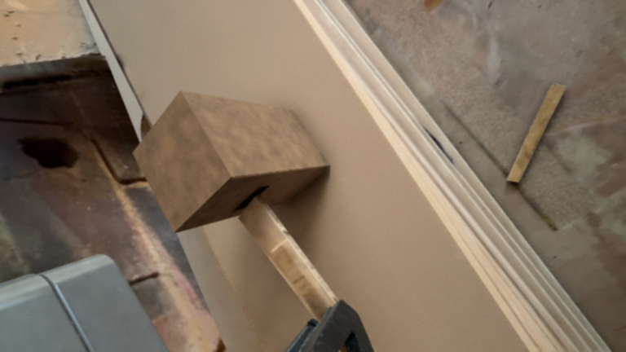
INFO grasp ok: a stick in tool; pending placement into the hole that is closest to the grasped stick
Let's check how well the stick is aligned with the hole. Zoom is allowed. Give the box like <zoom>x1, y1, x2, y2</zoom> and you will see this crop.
<zoom>140, 150, 340, 350</zoom>
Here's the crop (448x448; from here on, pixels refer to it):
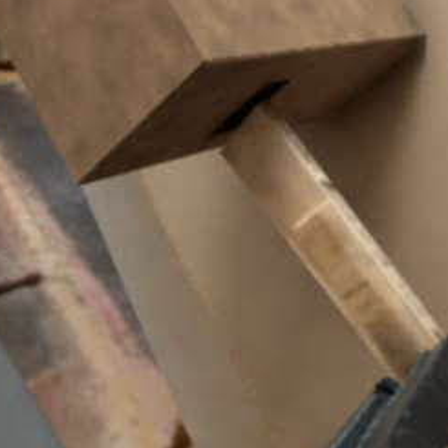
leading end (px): [242, 122]
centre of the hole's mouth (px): [248, 108]
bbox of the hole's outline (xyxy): [204, 78, 292, 138]
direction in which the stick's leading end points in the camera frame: [-0.63, -0.76, 0.15]
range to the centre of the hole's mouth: 16.7 cm
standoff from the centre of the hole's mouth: 2.0 mm
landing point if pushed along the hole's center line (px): [237, 114]
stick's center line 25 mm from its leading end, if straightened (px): [301, 222]
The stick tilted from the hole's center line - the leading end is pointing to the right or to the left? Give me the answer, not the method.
left
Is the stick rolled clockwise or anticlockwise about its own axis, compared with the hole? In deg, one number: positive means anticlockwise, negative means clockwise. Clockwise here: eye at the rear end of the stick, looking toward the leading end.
+1
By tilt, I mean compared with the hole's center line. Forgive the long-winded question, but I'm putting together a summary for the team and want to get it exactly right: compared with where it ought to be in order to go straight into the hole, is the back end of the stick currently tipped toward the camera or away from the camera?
Away
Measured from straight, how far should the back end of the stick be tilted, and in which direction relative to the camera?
2°, toward the camera
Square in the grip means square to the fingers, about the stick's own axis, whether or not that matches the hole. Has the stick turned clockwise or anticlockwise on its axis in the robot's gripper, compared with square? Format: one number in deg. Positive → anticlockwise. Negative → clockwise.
+3
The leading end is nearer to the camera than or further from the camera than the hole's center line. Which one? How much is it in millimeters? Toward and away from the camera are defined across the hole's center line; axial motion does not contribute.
0.5 mm nearer
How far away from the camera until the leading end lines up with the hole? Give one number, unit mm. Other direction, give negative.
+0.5
